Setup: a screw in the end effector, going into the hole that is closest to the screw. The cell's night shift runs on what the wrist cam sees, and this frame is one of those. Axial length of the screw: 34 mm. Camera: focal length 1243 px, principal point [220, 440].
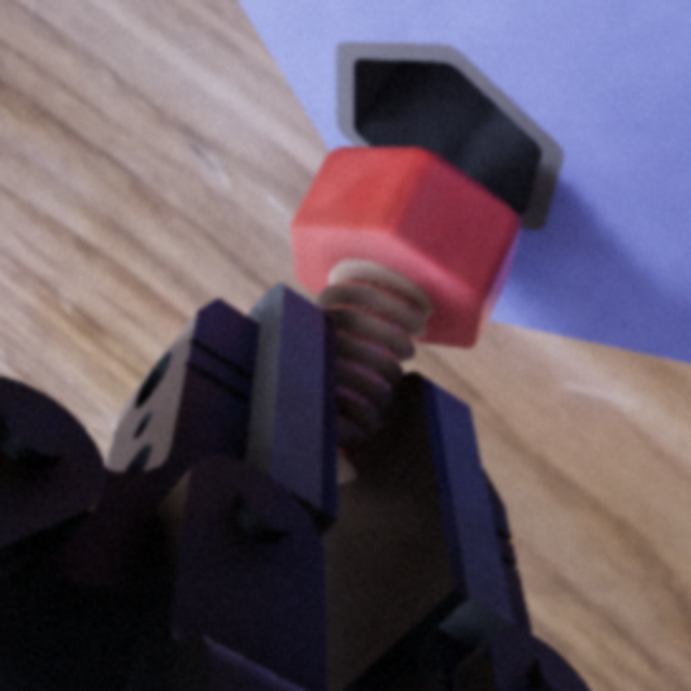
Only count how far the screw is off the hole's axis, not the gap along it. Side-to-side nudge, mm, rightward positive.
-2.6 mm

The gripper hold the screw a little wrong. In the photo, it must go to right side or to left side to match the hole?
Left side

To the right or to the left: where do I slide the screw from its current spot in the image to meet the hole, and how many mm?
To the left, 2.6 mm

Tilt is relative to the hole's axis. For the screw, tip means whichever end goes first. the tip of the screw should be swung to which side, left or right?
right
